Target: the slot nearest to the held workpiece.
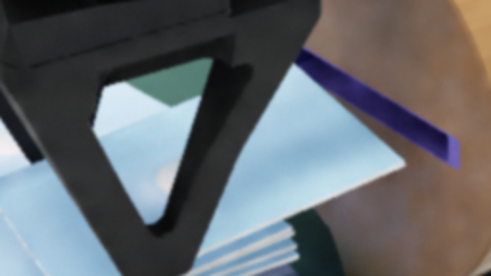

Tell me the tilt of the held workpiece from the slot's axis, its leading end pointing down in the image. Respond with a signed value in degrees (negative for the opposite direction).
-1
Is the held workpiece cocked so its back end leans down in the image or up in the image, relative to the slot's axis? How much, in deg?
Down, 1°
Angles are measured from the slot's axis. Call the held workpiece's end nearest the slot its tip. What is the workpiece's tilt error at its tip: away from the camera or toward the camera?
The tip is off by 11° toward the camera.
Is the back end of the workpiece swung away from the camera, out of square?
Yes
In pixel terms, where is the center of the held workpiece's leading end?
(345, 109)
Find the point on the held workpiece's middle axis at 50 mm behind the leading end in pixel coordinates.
(163, 186)
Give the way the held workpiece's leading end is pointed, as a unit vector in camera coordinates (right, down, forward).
[0.88, -0.36, 0.32]
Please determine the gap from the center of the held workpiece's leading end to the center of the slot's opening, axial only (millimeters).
6.7 mm
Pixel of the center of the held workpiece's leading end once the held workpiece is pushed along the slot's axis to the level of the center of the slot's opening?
(366, 101)
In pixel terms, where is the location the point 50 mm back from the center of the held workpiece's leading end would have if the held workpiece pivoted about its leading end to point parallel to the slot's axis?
(174, 176)
